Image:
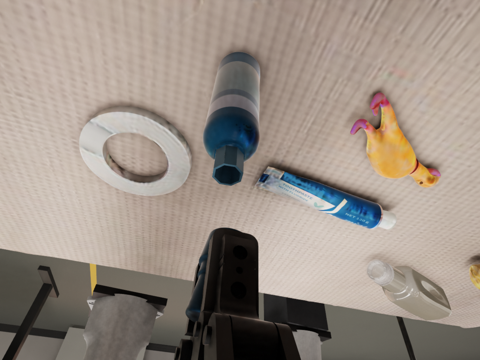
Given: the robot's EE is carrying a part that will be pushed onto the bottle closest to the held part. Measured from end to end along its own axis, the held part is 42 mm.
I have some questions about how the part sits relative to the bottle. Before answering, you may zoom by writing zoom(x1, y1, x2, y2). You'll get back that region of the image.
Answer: zoom(140, 120, 290, 270)
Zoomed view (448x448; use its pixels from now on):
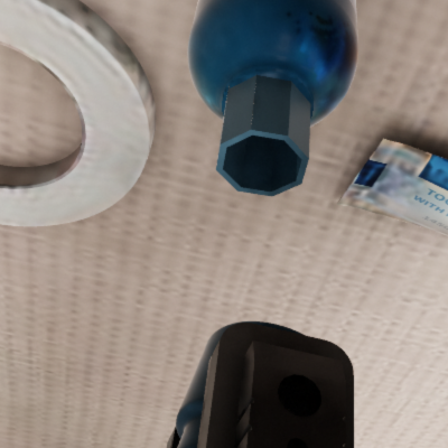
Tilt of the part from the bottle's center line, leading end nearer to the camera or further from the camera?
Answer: further
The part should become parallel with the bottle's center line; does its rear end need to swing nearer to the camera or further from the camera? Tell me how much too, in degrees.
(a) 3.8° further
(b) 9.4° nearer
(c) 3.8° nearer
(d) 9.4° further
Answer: a
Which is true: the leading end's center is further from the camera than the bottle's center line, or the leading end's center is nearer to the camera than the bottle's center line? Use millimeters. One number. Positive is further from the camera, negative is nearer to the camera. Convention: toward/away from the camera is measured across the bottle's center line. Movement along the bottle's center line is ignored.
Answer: 12.2
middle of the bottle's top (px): (261, 164)
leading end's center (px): (271, 361)
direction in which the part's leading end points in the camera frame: [0.24, -0.65, 0.73]
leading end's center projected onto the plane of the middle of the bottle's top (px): (283, 207)
